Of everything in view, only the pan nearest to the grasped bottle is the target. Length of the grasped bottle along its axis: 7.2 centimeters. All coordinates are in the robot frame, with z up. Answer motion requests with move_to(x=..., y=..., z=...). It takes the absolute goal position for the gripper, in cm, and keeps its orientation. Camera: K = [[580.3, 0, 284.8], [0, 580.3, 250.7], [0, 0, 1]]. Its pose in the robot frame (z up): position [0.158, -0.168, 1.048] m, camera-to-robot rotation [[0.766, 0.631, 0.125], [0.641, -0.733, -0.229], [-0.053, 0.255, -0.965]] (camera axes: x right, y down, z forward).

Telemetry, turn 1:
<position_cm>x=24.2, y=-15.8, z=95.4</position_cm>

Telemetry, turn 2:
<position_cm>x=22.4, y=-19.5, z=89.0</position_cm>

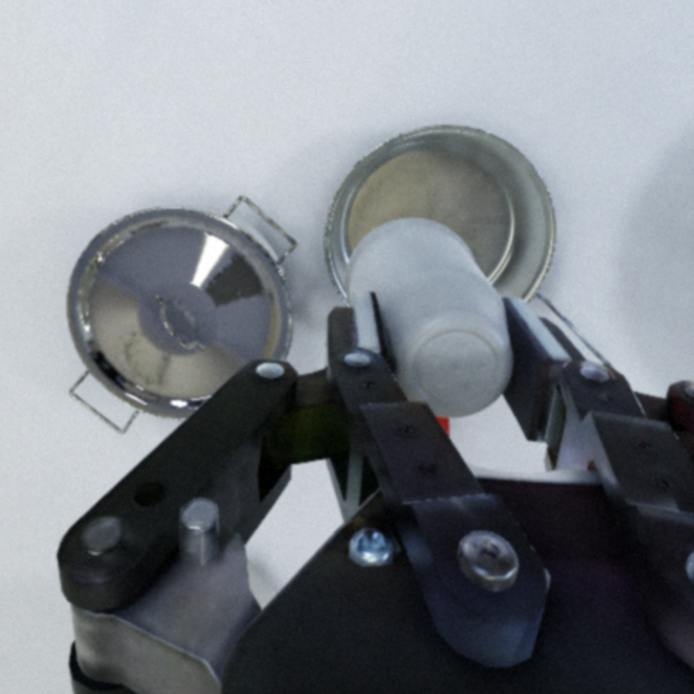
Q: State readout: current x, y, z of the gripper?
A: x=22.4, y=-19.5, z=89.0
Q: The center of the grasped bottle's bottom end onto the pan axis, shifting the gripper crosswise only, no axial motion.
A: move_to(x=23.8, y=-18.0, z=89.0)
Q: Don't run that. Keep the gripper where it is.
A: move_to(x=22.4, y=-19.5, z=89.0)
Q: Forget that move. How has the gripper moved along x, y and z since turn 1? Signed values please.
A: x=-1.8, y=-3.7, z=-6.4
